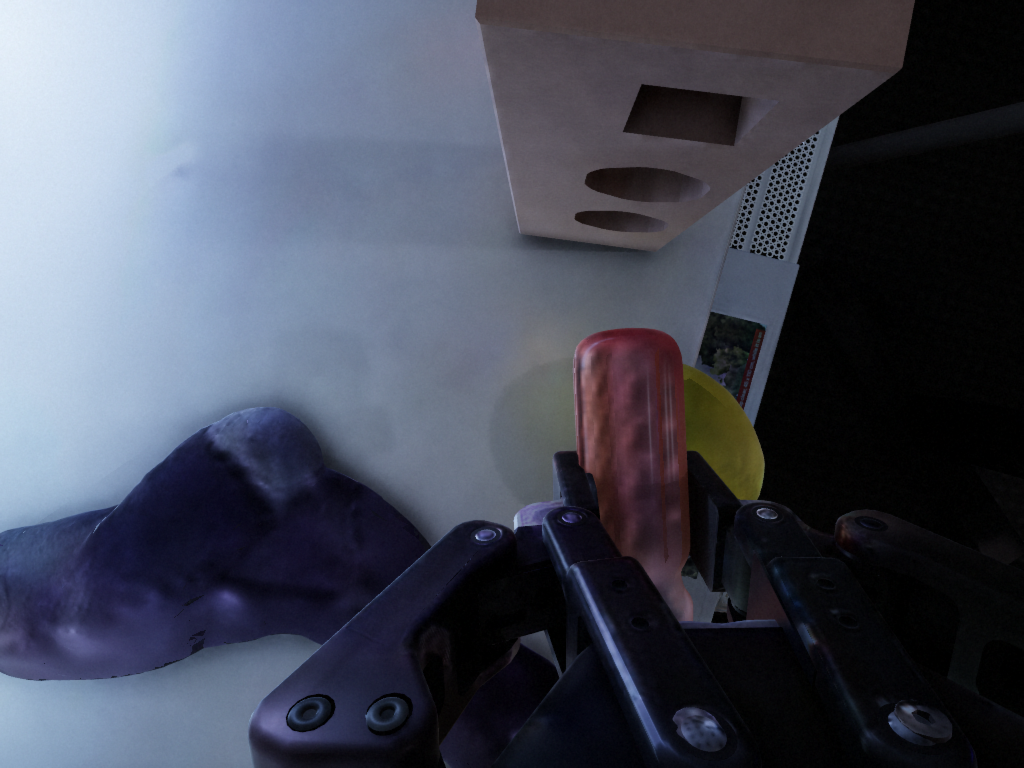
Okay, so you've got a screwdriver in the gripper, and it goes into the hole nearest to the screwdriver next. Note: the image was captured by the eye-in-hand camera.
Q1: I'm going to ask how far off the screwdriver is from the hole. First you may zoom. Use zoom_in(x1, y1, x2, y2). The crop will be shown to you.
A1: zoom_in(280, 120, 820, 660)
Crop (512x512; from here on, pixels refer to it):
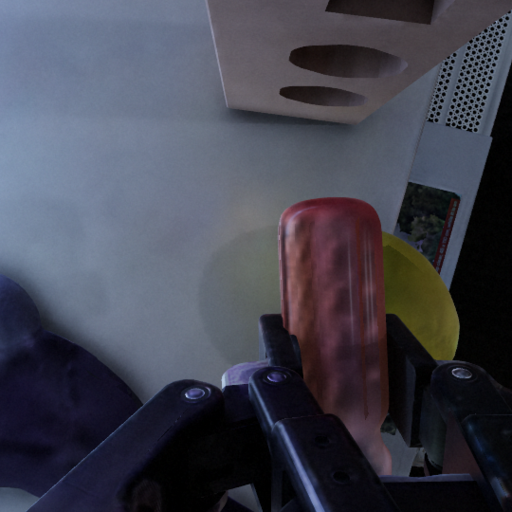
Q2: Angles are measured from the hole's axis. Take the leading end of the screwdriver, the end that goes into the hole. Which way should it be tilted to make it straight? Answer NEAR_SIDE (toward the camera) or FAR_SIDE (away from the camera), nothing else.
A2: NEAR_SIDE
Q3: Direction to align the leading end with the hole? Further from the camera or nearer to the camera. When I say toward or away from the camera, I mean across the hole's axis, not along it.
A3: further
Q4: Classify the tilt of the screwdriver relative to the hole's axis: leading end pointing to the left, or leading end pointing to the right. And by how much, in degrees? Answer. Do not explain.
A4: 11 deg left
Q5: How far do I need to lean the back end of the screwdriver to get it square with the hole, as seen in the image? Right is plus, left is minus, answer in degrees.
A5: -11°
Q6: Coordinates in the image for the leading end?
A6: (326,197)
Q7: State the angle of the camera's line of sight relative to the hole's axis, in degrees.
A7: 75
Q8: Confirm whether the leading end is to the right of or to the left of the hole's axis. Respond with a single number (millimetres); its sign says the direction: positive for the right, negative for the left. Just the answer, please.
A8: 0.3
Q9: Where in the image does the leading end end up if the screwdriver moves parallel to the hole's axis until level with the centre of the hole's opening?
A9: (348,55)
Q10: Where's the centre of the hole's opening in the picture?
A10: (346,62)
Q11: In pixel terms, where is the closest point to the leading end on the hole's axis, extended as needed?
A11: (325,198)
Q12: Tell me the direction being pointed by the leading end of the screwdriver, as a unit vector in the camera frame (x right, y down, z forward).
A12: [-0.05, -1.00, -0.01]
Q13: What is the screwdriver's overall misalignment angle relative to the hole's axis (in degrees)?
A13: 12
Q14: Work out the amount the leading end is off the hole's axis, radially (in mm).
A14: 7.7
